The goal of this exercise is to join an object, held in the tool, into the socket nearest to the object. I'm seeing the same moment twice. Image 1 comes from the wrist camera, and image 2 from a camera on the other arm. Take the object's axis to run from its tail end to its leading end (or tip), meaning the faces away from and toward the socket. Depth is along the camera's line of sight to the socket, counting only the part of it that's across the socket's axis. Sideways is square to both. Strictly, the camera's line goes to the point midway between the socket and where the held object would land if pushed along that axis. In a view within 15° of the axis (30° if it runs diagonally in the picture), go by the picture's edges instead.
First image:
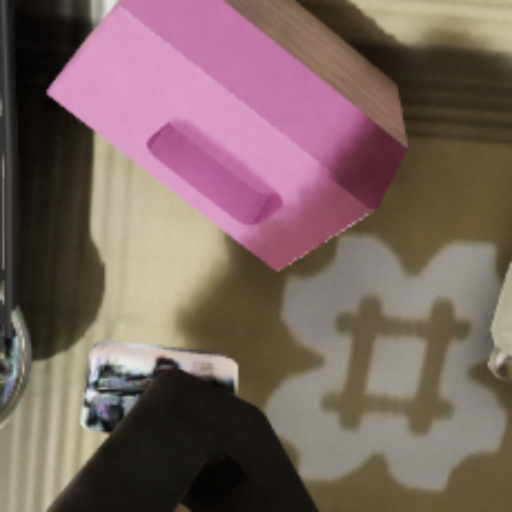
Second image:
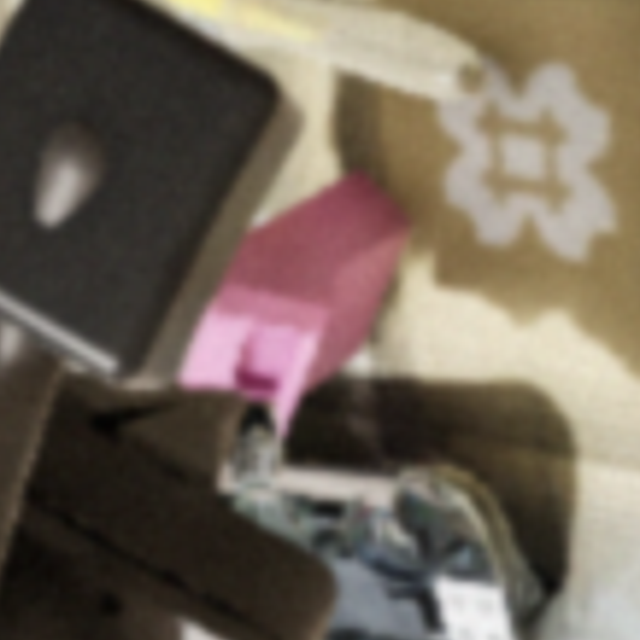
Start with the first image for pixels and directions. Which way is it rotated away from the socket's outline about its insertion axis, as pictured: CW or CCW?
CCW
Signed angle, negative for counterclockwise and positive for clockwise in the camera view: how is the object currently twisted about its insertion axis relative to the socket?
-21°
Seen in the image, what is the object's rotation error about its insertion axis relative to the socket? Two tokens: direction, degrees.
anticlockwise 21
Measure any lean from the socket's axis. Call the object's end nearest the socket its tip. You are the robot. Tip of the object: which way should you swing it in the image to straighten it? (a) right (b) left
a
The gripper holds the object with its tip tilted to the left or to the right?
The tip is tilted to the left.
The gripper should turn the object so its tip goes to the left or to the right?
So the tip goes to the right.
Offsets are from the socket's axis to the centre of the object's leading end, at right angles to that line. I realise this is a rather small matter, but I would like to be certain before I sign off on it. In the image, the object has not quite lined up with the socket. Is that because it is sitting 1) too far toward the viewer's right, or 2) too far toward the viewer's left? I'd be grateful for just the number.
1
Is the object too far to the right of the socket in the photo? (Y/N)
Y
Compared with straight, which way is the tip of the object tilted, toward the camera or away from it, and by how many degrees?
Away from the camera, 15°
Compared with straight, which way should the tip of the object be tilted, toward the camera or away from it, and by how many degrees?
Toward the camera, 15°
